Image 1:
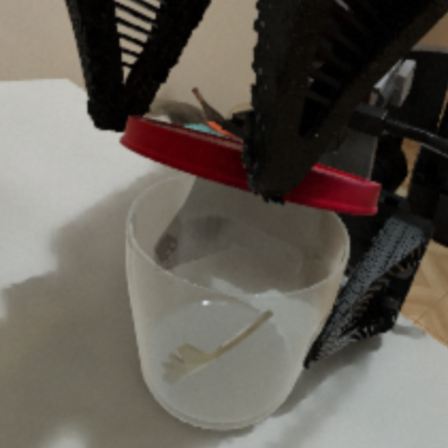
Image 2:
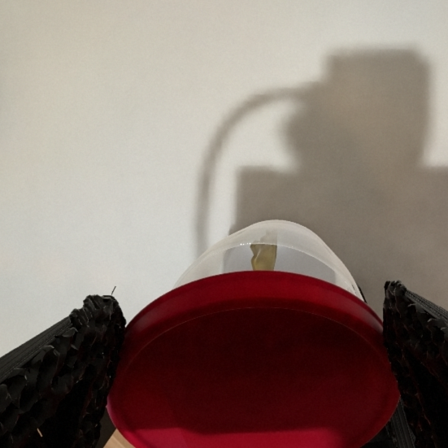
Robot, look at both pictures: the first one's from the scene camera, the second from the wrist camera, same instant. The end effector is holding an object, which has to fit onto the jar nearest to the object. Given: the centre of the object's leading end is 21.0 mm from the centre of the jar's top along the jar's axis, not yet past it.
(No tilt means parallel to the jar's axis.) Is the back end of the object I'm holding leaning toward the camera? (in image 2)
No.

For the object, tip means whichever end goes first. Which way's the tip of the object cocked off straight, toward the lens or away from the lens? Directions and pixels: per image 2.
Toward

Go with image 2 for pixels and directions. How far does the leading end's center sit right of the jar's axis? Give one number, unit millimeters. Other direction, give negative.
0

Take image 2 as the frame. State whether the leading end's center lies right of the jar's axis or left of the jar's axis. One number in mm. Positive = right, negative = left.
0

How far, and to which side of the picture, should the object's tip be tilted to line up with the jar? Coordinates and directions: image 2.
11.9° to the right

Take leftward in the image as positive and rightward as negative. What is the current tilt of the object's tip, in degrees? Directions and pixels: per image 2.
11.9°

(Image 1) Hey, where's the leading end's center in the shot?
[249, 174]

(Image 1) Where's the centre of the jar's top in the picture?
[241, 218]

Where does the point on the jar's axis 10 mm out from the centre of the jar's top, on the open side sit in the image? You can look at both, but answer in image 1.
[244, 197]

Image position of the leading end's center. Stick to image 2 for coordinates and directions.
[255, 379]

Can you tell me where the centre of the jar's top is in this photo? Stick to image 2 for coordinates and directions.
[263, 346]

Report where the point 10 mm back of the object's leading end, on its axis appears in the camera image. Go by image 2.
[256, 407]

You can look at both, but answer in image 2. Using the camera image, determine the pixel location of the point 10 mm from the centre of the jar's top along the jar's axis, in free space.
[260, 361]

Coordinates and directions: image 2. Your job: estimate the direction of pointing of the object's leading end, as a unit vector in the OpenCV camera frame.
[-0.05, -0.47, 0.88]

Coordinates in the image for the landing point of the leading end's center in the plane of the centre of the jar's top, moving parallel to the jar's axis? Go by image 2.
[262, 347]

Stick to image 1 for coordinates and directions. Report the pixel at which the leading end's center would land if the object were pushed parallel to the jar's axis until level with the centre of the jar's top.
[242, 218]
